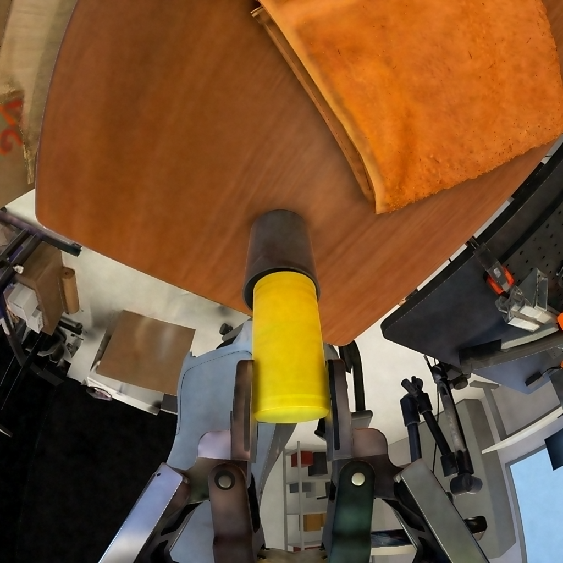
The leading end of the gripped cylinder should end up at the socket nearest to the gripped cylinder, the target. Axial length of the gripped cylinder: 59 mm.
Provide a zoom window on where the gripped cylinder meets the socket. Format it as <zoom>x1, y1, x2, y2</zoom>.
<zoom>140, 110, 490, 460</zoom>
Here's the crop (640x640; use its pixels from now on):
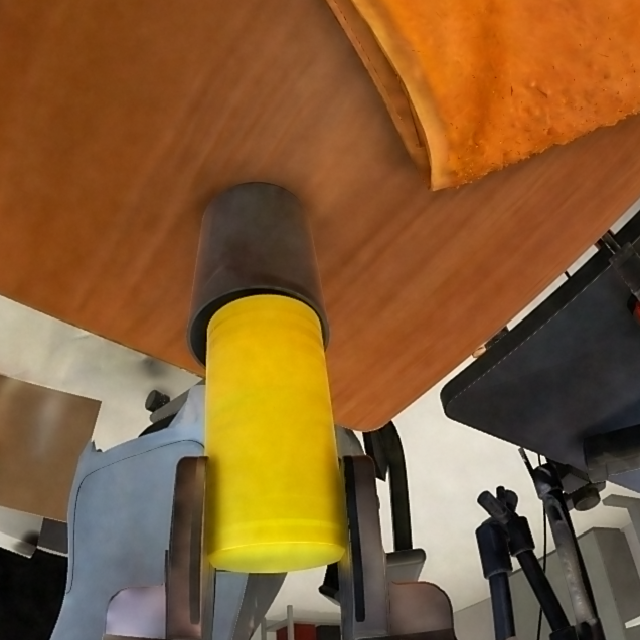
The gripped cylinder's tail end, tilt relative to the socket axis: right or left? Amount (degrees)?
right, 1°
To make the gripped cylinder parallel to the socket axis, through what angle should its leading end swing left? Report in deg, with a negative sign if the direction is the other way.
-1
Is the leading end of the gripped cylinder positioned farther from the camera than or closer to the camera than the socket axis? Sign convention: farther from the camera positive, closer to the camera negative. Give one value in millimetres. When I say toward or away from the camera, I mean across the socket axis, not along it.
-18.1
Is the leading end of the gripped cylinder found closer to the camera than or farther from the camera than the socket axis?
closer
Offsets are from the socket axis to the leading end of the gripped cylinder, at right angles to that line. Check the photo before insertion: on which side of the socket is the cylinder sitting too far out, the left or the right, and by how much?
The right, 1.7 mm
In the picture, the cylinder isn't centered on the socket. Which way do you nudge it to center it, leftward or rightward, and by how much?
Leftward, 1.7 mm
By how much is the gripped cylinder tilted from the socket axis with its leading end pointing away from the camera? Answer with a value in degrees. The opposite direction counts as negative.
-8
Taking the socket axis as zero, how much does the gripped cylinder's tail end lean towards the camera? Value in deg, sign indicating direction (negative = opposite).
-8
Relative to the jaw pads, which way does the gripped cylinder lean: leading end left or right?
left
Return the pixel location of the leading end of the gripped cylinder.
(264, 331)
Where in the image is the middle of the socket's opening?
(258, 340)
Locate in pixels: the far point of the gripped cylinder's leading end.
(264, 363)
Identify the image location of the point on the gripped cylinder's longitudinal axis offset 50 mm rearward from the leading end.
(274, 518)
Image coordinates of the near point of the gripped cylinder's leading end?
(263, 294)
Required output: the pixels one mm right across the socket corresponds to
3.3
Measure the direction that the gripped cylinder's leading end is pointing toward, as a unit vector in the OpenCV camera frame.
[-0.04, -0.77, 0.63]
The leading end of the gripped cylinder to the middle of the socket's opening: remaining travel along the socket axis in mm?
14.3 mm
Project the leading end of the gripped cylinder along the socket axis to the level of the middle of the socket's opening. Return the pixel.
(262, 295)
